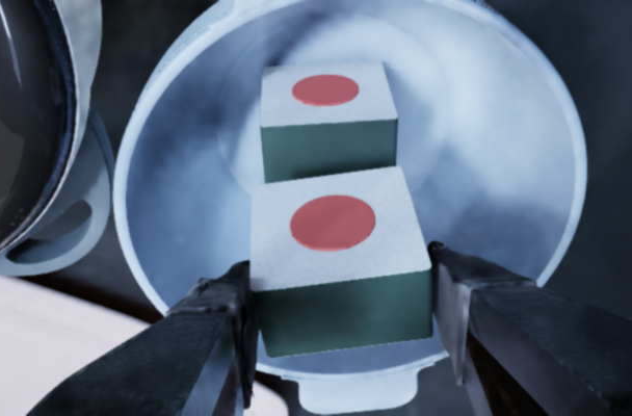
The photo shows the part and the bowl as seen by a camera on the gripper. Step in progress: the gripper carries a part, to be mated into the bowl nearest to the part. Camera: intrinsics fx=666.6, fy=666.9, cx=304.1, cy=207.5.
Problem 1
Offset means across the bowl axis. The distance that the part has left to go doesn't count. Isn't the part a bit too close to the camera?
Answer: Yes
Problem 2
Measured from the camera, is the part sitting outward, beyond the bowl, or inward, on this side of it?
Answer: Inward
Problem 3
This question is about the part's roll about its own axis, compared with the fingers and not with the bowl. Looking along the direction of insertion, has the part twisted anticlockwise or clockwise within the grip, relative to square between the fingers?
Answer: anticlockwise
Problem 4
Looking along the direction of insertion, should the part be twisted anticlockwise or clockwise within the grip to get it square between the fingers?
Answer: clockwise
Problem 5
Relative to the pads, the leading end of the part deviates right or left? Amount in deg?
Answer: Left, 1 deg
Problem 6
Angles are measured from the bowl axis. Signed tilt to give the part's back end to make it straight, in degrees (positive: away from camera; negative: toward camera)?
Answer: -2°
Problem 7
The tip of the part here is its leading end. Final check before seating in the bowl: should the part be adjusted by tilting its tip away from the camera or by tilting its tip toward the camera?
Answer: It should be adjusted by tilting its tip 2° away from the camera.
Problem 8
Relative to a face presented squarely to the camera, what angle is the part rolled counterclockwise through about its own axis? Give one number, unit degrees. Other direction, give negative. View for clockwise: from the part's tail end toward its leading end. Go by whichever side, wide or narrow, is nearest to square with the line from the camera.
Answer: 0
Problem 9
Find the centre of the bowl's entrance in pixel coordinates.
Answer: [353, 221]
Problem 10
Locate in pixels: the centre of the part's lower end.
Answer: [330, 208]
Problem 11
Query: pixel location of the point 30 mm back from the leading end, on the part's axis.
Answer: [341, 296]
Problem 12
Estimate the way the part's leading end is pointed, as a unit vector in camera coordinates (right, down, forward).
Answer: [-0.05, -0.61, 0.79]
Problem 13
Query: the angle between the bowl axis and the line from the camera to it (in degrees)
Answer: 37 deg
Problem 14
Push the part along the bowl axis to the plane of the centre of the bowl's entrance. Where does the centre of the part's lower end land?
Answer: [329, 203]
